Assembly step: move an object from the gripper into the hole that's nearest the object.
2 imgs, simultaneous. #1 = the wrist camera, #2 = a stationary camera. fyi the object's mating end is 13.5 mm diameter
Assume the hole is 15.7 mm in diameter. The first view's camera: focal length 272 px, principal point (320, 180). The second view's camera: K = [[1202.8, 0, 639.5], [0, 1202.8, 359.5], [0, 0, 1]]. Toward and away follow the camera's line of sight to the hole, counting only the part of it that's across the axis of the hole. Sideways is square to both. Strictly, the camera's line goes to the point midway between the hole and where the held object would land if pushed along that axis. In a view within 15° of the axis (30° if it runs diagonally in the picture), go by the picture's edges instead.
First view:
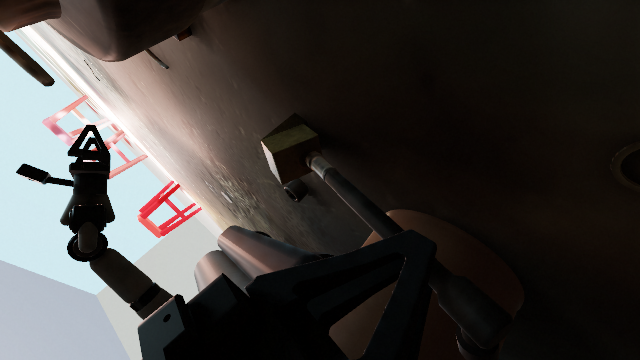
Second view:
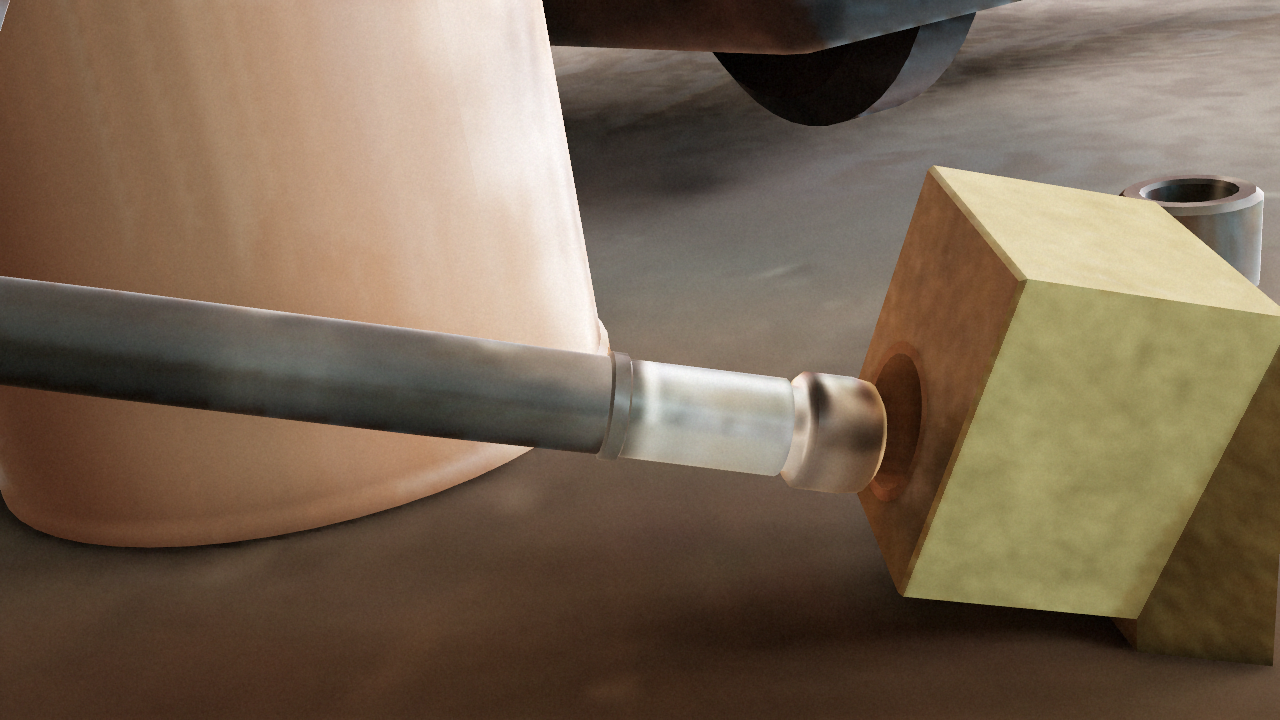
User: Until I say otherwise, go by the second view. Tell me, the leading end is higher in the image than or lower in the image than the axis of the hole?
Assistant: lower
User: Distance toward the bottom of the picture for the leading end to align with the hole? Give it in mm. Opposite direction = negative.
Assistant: -2
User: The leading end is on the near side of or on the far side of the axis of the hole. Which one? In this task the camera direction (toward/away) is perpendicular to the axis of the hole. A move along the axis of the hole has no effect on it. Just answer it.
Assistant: far side
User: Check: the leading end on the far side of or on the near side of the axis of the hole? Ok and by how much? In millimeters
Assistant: 2 mm to the far side
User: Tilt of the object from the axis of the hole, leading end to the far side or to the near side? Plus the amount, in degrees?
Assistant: 0°
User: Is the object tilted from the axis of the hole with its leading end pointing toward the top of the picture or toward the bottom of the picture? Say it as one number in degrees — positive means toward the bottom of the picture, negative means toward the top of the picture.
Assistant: 0
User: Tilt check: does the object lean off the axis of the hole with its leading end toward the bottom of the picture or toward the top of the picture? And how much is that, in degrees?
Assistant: 0°
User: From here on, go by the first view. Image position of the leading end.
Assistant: (312, 158)
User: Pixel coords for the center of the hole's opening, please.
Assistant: (308, 158)
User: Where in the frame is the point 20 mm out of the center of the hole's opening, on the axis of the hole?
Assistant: (319, 169)
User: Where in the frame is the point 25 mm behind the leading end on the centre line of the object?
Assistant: (327, 172)
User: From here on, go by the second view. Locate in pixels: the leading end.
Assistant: (869, 438)
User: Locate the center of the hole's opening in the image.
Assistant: (892, 420)
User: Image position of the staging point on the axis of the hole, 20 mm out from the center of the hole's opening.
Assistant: (725, 400)
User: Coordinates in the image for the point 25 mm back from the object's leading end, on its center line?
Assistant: (660, 412)
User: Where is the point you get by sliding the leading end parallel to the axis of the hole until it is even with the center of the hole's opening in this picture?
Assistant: (884, 439)
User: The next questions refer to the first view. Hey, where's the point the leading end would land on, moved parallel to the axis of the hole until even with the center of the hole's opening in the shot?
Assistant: (311, 157)
